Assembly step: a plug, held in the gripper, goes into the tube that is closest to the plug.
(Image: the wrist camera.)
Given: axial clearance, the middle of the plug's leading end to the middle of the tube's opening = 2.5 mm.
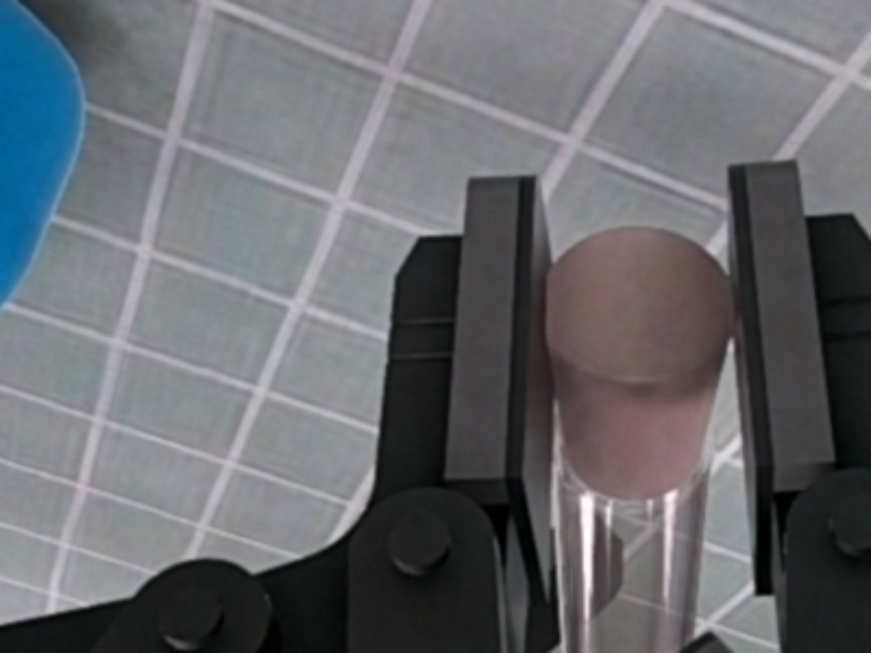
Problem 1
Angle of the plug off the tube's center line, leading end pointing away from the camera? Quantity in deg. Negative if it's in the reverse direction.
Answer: -1
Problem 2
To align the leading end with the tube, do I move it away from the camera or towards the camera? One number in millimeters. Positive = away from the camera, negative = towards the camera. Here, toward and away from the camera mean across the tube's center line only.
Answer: 3
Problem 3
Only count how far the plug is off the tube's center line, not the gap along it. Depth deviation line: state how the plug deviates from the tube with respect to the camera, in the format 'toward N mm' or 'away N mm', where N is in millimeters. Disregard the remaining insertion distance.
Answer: toward 3 mm
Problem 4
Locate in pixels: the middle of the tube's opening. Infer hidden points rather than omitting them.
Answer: (631, 434)
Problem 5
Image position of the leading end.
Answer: (633, 444)
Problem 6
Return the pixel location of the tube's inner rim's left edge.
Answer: (558, 433)
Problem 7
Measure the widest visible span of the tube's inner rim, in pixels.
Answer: 146 px
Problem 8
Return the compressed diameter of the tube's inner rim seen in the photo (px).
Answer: 125 px
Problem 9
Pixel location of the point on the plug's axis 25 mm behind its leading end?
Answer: (637, 315)
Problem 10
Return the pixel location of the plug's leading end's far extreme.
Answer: (634, 387)
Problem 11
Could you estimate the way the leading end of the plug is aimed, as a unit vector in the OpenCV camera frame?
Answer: [0.00, 0.53, 0.85]
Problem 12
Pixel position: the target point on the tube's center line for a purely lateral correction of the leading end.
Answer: (631, 423)
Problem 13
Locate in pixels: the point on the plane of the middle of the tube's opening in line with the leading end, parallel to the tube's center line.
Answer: (633, 455)
